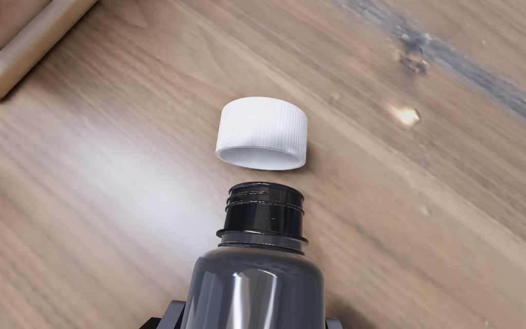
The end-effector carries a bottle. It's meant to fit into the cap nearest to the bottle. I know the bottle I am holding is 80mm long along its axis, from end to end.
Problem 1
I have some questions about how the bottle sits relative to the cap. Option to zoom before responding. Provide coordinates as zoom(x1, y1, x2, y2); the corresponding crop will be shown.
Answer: zoom(160, 49, 440, 329)
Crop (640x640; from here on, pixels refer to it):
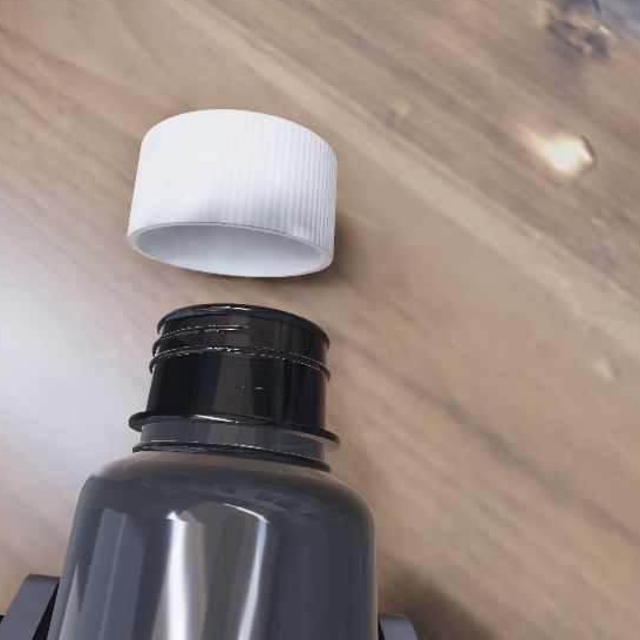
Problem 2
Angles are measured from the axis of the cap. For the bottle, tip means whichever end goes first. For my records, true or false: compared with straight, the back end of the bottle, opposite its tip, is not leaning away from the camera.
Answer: True
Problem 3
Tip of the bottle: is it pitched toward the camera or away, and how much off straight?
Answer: Away, 14°
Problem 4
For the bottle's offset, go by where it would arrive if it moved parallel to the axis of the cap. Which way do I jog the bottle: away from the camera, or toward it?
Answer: toward
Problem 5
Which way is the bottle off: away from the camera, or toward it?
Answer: away
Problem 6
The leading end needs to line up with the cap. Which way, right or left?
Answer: Left
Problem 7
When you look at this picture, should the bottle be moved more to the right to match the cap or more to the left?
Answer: left
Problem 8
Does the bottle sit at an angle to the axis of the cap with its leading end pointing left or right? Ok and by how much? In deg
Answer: 0°
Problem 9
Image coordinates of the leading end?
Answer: (243, 334)
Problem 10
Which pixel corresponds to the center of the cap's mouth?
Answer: (229, 254)
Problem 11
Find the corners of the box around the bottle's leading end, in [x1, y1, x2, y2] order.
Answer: [158, 300, 330, 359]
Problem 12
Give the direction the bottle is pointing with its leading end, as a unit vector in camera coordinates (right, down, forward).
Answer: [0.10, -0.88, 0.46]
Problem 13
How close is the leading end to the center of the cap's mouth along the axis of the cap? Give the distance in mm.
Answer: 13 mm
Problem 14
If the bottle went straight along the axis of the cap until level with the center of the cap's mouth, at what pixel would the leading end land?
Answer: (249, 266)
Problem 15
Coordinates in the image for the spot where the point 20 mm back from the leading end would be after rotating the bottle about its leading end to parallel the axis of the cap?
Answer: (232, 445)
